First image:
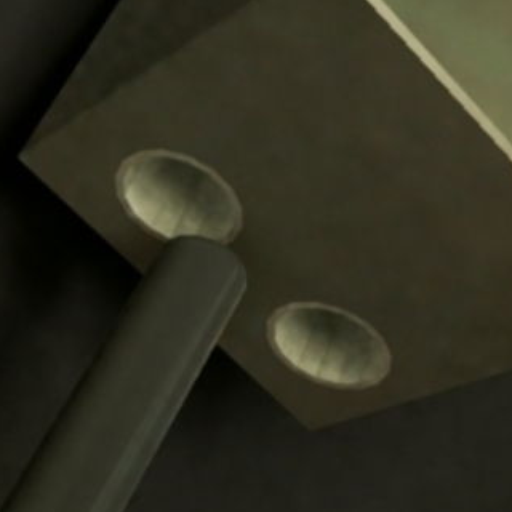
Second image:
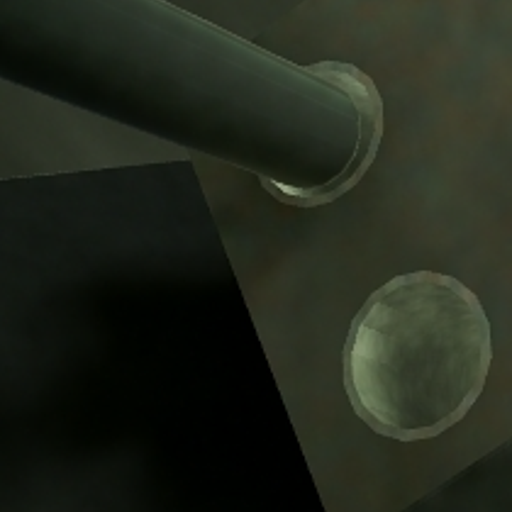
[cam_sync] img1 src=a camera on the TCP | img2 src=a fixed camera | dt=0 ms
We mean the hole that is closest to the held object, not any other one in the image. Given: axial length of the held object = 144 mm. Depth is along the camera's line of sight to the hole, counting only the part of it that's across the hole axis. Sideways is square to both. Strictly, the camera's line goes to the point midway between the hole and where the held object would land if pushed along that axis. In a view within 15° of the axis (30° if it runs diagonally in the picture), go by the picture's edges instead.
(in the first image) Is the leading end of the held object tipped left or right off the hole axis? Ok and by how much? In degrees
Right, 3°
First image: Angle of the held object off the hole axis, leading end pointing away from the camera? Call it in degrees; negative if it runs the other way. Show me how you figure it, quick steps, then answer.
If it were straight, the held object would be seen about 51° from end-on
It's seen about 55° from end-on
Its tail end leans 55 - 51 = 4° away from the camera, so its leading end points towards the camera
Answer: -4
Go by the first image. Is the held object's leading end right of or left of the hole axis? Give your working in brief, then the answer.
Leading end at (209, 258), hole at (178, 201)
Gap along the axis ≈ 5.9 mm
Pushed straight in, it lands at (226, 224)
Its miss has a component of 53.6 px right
Scale that way ≈ 8.21 px/mm
Offset = 53.6 / 8.21 = 6.5 mm
Answer: Right
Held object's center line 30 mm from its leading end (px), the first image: (94, 458)
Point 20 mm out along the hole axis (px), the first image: (115, 319)
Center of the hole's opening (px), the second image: (316, 132)
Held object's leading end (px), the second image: (325, 140)
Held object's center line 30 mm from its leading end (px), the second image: (89, 38)
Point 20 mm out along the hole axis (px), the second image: (194, 61)
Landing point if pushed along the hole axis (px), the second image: (357, 159)
